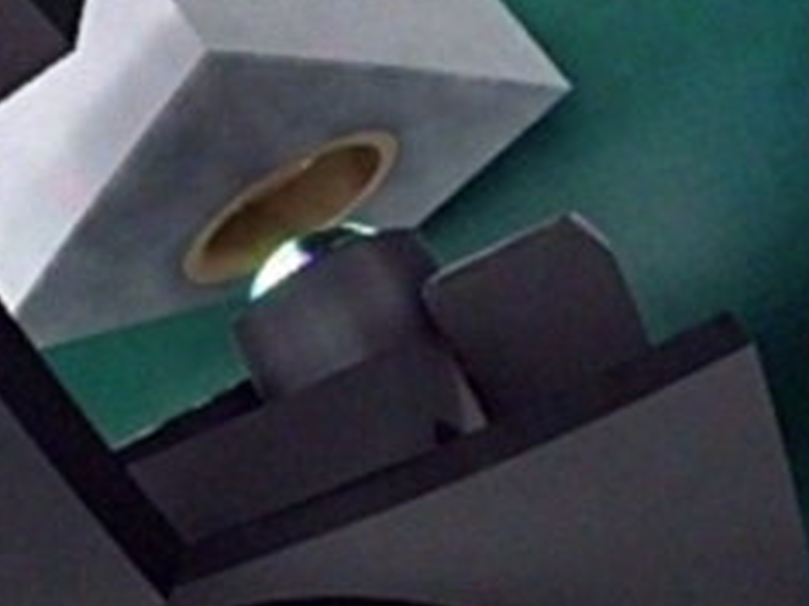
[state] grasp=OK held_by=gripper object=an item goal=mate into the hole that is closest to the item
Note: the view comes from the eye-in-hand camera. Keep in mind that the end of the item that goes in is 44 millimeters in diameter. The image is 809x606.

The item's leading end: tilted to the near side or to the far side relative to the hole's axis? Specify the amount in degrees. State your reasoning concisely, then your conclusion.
If it were straight, the item would be seen about 74° from end-on
It's seen about 73° from end-on
Its rear end leans 74 - 73 = 1° to the near side, so its leading end points to the far side
Answer: Far side, 1 degree
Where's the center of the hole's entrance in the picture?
(292, 211)
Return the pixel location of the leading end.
(300, 241)
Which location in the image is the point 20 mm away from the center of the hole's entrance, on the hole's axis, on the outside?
(343, 289)
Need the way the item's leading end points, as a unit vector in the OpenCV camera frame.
[-0.44, -0.85, 0.28]
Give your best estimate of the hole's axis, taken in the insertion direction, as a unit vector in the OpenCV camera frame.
[-0.51, -0.82, 0.27]
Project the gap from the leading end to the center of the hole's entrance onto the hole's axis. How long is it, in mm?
7.2 mm
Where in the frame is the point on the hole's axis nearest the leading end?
(310, 239)
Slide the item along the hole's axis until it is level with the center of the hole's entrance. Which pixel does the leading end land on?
(282, 213)
